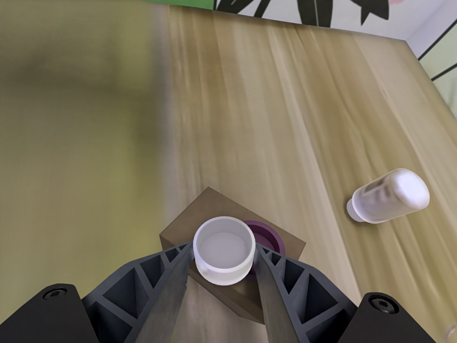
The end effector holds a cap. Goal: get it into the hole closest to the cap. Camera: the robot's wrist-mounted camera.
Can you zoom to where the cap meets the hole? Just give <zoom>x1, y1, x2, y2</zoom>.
<zoom>160, 103, 400, 343</zoom>
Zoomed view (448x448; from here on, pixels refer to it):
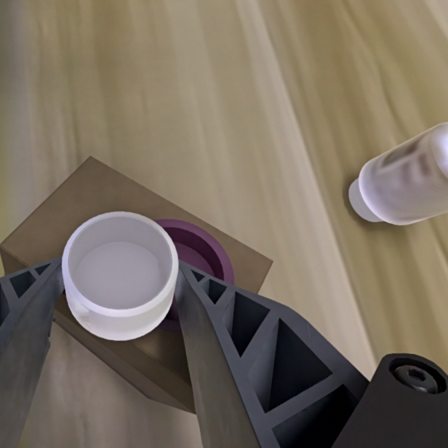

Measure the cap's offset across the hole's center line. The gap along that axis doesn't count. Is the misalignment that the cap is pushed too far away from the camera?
No

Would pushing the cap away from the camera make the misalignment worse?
No

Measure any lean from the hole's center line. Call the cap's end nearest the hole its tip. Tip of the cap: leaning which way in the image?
Right

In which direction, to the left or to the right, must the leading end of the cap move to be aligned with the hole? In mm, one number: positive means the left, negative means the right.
-13.4

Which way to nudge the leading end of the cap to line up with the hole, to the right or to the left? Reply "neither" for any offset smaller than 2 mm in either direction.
right
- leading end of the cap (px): [119, 286]
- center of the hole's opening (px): [174, 270]
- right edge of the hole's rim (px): [223, 283]
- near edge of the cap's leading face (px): [105, 340]
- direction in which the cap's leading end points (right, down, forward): [-0.02, 0.72, 0.70]
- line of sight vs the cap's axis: 26.4°
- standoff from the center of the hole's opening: 12.1 mm
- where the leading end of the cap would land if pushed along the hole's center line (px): [117, 306]
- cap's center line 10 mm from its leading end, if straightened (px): [122, 267]
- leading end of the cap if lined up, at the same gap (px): [180, 249]
